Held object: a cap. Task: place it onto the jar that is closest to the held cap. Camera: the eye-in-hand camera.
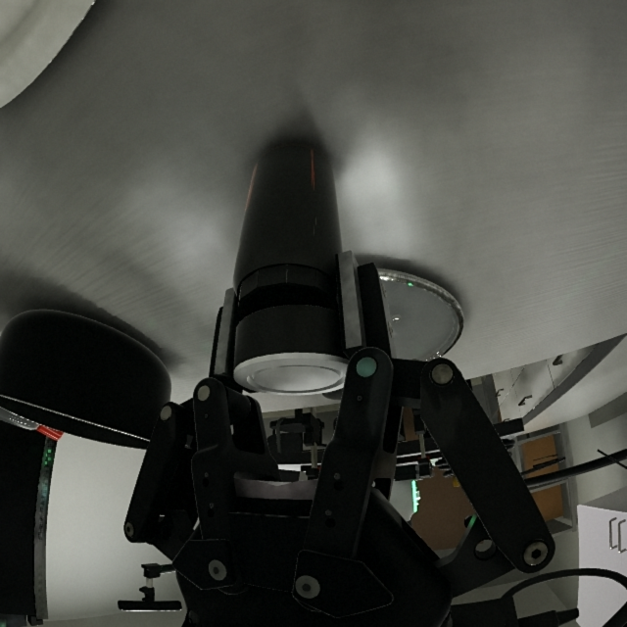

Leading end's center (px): (295, 334)
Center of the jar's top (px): (288, 313)
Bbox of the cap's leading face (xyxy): [236, 304, 354, 355]
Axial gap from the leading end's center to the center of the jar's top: 5.3 mm
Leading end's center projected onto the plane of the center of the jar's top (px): (295, 321)
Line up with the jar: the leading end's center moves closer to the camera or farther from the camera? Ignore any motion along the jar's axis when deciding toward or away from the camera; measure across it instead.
Closer
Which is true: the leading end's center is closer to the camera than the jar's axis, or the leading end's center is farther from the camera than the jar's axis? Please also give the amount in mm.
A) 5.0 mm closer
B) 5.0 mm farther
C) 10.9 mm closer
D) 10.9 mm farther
B
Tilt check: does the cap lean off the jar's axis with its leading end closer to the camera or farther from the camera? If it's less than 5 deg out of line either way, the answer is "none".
none
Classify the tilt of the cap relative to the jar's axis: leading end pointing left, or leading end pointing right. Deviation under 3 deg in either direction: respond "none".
none
